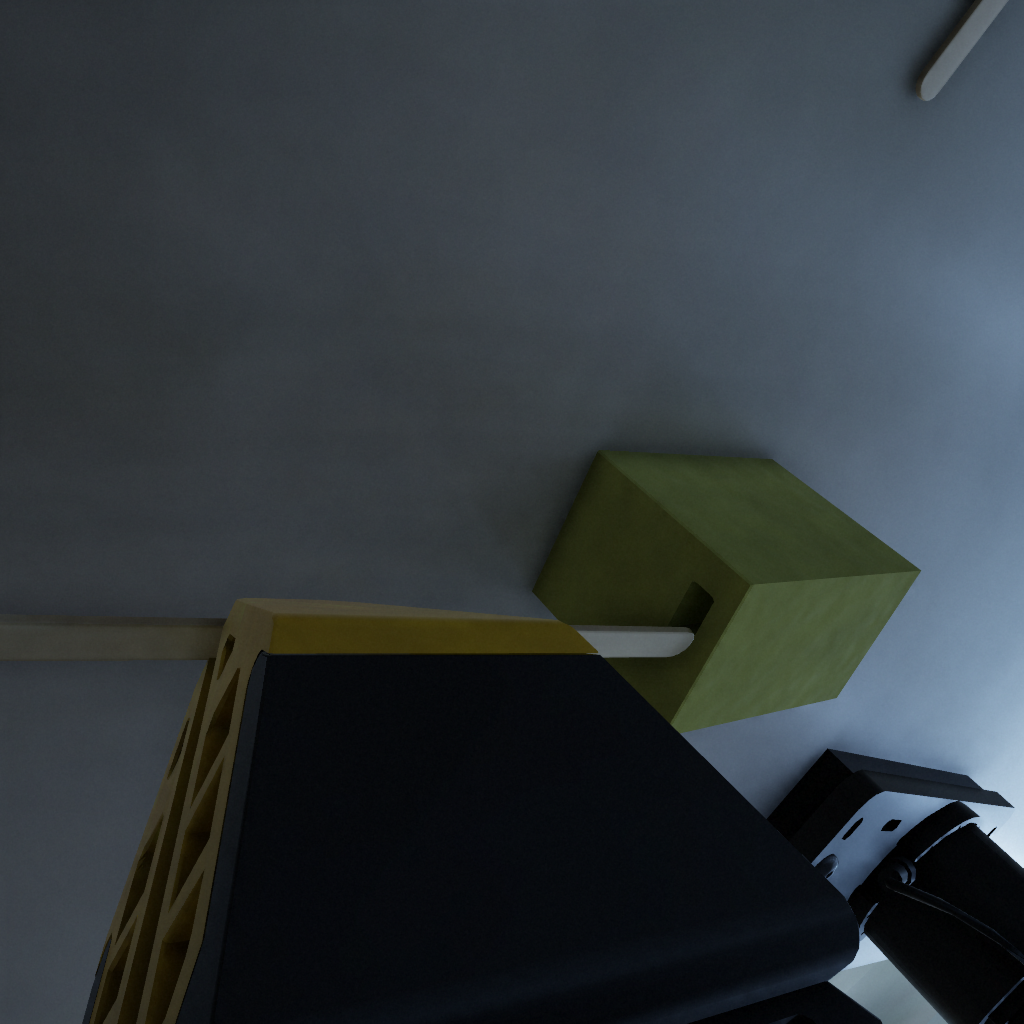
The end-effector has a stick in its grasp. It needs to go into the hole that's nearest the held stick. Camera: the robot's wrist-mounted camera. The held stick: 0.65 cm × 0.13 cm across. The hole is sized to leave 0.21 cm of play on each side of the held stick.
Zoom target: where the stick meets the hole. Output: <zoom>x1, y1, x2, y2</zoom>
<zoom>540, 520, 750, 730</zoom>
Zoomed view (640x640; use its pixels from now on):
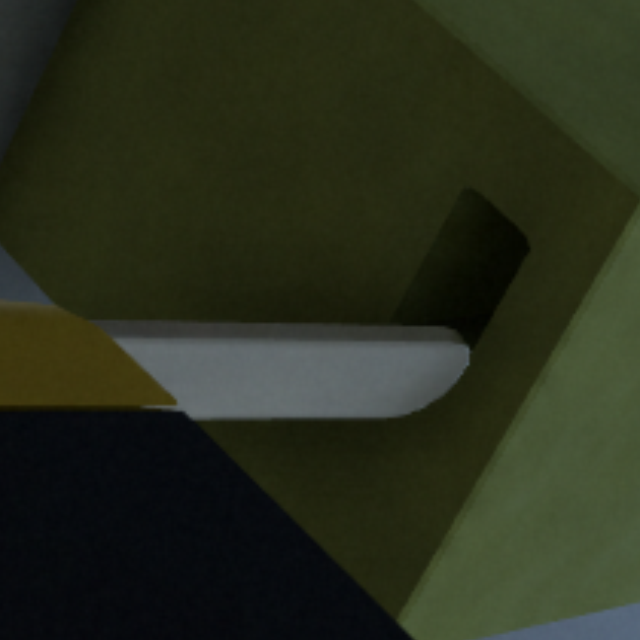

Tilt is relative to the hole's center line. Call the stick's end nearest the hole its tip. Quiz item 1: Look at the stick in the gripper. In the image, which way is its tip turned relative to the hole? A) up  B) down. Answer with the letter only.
B

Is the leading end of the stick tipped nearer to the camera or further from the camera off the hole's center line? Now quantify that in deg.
nearer, 3 degrees

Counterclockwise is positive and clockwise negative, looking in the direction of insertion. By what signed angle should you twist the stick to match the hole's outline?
+10°

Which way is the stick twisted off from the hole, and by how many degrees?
Clockwise, 10°

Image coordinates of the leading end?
(453, 372)

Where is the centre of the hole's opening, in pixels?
(457, 288)

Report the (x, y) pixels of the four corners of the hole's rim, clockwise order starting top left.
(467, 180), (534, 242), (447, 395), (383, 332)

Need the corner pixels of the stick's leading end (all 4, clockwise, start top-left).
(475, 330), (487, 348), (430, 414), (419, 396)

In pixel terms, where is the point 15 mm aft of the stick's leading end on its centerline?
(252, 371)

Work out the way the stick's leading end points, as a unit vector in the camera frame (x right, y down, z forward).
[0.80, 0.08, 0.60]

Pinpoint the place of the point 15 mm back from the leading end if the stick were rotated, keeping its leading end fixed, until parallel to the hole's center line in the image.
(267, 398)

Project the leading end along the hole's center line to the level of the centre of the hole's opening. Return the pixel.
(467, 370)
